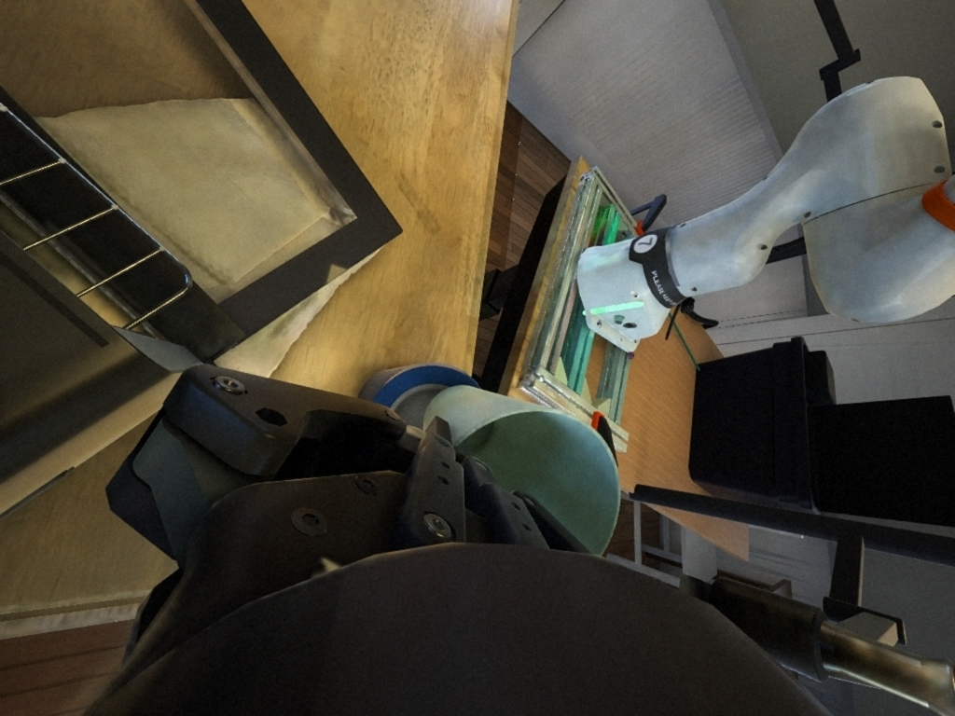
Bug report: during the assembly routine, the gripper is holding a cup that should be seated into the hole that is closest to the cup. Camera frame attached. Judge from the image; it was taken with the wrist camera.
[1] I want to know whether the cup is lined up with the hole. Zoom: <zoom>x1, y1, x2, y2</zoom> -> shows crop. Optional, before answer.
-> <zoom>350, 330, 580, 560</zoom>
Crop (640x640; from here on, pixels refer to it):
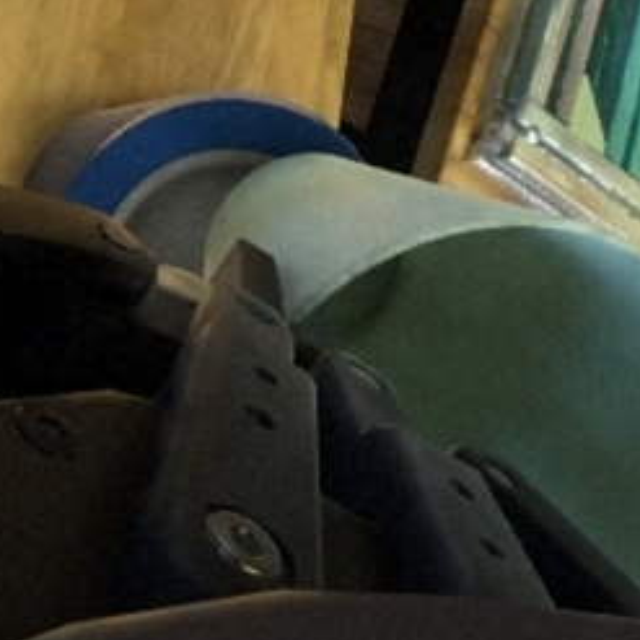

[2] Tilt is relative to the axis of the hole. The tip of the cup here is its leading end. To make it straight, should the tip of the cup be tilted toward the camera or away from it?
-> The tip should be tilted 3° away from the camera.

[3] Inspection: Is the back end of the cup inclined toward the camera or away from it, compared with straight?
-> The back end is inclined 3° away from the camera.

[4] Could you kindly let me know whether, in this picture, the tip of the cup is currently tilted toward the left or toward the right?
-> The tip is tilted toward the left.

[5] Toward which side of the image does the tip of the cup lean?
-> Left

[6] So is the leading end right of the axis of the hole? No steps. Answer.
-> Yes

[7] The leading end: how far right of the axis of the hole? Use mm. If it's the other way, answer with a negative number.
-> 22

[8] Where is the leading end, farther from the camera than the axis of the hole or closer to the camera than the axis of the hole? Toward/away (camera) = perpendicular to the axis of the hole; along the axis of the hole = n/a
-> Closer
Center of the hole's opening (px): (228, 276)
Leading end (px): (306, 251)
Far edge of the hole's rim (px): (241, 387)
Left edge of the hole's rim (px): (110, 293)
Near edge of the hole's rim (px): (213, 162)
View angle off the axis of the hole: 17°
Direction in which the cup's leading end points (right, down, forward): [-0.26, -0.12, 0.96]
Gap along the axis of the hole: 6 mm
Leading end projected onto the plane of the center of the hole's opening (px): (304, 245)
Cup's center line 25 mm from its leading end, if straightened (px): (313, 279)
